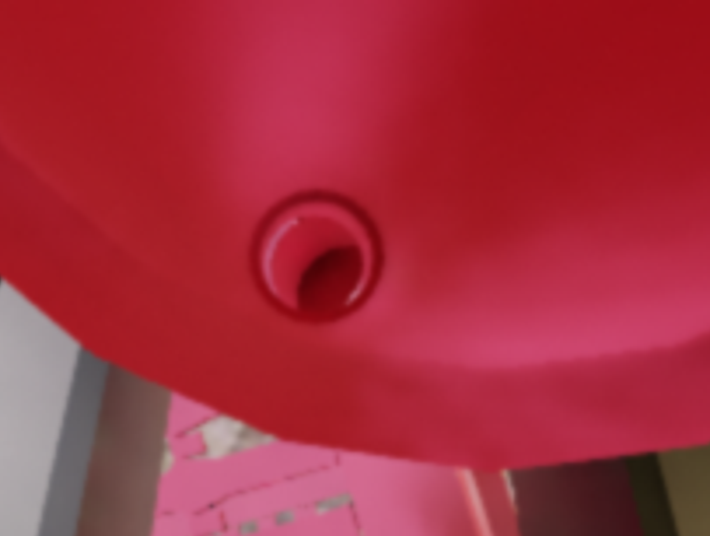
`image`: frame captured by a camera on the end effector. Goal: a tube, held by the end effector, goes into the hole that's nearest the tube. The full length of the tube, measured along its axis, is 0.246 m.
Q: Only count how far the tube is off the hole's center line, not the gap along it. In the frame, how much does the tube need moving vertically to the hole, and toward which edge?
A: 4.0 mm, toward the top edge
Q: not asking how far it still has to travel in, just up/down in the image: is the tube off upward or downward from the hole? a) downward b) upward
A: a
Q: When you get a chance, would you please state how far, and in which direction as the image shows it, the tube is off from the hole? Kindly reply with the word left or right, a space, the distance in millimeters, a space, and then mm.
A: right 1.1 mm
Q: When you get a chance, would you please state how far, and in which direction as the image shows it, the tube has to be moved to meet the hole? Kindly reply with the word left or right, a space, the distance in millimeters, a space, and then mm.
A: left 1.1 mm
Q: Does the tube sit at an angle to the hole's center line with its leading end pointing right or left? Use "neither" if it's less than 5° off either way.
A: left
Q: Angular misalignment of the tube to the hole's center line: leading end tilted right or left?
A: left
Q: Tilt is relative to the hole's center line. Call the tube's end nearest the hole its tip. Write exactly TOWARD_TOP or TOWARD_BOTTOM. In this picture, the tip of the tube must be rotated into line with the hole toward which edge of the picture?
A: TOWARD_BOTTOM
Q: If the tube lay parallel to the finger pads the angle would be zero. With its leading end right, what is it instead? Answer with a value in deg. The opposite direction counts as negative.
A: 0
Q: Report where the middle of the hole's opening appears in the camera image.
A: (323, 264)
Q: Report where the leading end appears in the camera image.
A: (313, 264)
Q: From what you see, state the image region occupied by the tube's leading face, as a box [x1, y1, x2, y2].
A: [264, 215, 363, 313]
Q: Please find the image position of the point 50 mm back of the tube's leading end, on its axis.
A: (319, 246)
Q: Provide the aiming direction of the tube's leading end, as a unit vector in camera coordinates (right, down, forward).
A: [-0.01, 0.23, 0.97]
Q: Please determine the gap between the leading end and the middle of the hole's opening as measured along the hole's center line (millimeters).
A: 13.2 mm
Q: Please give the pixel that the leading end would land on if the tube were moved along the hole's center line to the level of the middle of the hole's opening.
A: (329, 283)
